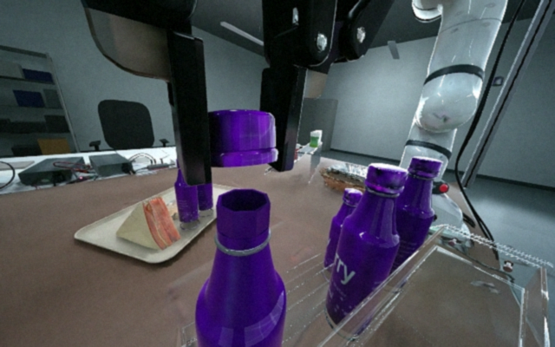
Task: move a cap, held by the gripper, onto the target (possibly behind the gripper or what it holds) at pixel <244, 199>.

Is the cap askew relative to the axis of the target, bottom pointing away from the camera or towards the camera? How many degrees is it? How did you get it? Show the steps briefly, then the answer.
If it were straight, the cap would be seen about 76° from end-on
It's seen about 83° from end-on
Its top leans 83 - 76 = 7° away from the camera, so its bottom points towards the camera
Final answer: 7° towards
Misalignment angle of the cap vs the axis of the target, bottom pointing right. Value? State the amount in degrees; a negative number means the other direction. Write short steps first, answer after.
Bottom at (241,160)
10 mm back along its center line: (239,135)
If it were straight, that would be at (241,135)
The difference has a component of 2.3 px left
At about 2.67 px/mm, that's 2.3 / 2.67 = 0.9 mm
Its top leans asin(0.9 / 10) = 5° that way, so its bottom points right
Final answer: +5
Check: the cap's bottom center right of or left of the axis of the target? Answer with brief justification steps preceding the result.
Bottom at (241,160), target at (244,199)
Gap along the axis ≈ 18.1 mm
Pushed straight on, it lands at (241,201)
Its miss has a component of 2.9 px left
Scale that way ≈ 2.33 px/mm
Offset = 2.9 / 2.33 = 1.2 mm
Final answer: Left
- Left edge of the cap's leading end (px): (202,163)
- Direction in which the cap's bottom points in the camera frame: [0.04, 0.98, 0.21]
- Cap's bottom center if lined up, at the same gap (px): (244,159)
